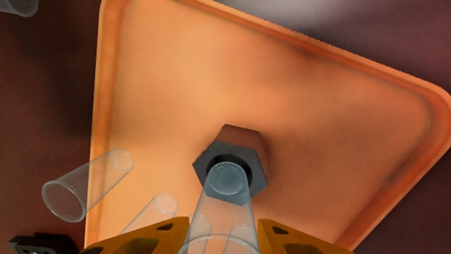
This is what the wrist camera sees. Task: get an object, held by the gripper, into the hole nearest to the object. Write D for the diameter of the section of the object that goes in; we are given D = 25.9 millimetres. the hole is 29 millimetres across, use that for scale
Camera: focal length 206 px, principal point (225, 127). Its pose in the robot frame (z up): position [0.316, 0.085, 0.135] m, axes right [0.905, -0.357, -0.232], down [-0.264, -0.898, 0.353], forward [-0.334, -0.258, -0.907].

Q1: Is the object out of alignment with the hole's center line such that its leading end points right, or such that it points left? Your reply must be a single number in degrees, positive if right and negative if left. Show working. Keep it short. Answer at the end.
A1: Leading end at (227, 178)
30 mm back along its center line: (223, 217)
If it were straight, that would be at (212, 216)
The difference has a component of 10.8 px right
At about 2.18 px/mm, that's 10.8 / 2.18 = 5.0 mm
Its rear end leans asin(5.0 / 30) = 10° that way, so its leading end points left
Final answer: -10
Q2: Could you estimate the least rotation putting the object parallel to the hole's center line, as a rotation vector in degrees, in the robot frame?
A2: [-3, -10, 0]
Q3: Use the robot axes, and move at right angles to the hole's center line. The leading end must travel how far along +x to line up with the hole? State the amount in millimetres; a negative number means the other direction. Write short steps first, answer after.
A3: Move right ≈ 0.2 mm, along [0.78, -0.63, 0.00]
Move to the far side ≈ -0.2 mm, along [-0.63, -0.78, 0.00]
x: 0.2 × 0.78 + -0.2 × -0.63 = 0.3 mm
Final answer: 0.3
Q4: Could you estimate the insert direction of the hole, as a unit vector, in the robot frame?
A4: [0.00, 0.00, -1.00]
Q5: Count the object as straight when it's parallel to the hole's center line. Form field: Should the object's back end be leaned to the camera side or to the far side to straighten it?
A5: The back end should be leaned 4° to the far side.
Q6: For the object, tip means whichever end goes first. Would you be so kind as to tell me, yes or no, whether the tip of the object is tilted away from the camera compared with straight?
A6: Yes
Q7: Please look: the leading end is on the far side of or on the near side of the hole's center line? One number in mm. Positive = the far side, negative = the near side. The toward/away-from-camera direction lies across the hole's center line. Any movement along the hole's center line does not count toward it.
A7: 0.2
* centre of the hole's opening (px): (228, 175)
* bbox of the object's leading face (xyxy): [207, 161, 247, 195]
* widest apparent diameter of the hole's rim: 48 px
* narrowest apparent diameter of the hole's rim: 39 px
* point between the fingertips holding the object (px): (222, 226)
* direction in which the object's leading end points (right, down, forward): [0.06, -0.35, 0.93]
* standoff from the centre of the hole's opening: 3.8 mm
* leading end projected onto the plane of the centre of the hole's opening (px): (228, 175)
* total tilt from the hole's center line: 10°
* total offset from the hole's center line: 0.2 mm
